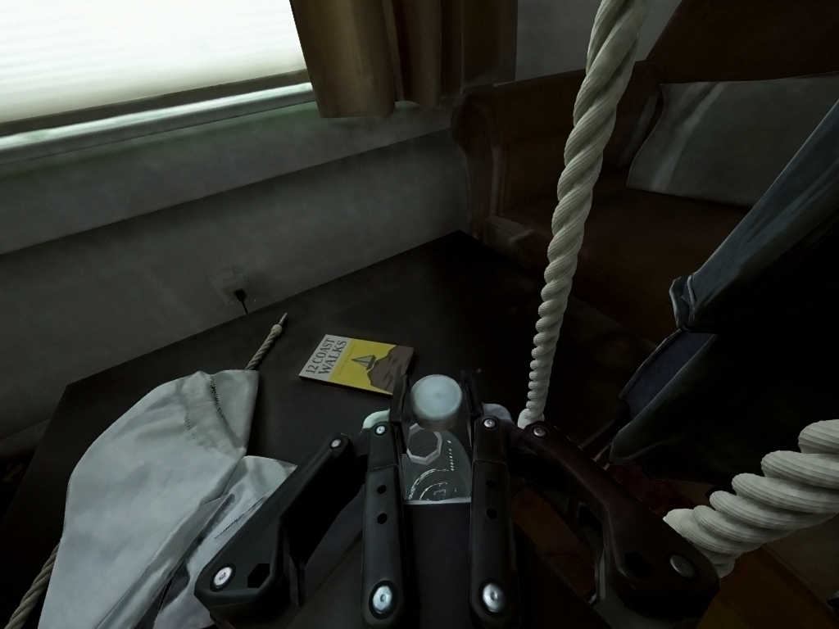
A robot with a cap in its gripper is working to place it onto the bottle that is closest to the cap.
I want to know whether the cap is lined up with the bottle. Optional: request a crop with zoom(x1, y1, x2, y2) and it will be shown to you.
zoom(390, 360, 510, 480)
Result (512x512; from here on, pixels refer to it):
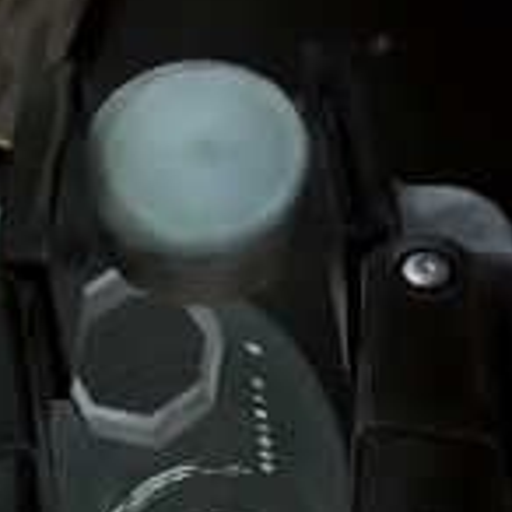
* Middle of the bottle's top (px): (137, 339)
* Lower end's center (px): (201, 201)
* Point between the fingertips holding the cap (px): (196, 108)
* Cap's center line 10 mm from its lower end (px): (194, 157)
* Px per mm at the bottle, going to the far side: 6.9
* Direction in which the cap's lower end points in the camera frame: [0.13, 0.77, 0.63]
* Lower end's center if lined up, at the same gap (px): (112, 250)
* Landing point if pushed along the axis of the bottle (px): (215, 294)

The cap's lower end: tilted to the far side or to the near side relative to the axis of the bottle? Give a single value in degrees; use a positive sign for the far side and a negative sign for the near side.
-4

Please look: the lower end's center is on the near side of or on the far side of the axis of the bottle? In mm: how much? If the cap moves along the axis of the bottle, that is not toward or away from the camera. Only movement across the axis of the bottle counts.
4 mm to the far side

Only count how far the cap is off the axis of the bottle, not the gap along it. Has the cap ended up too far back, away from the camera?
Yes
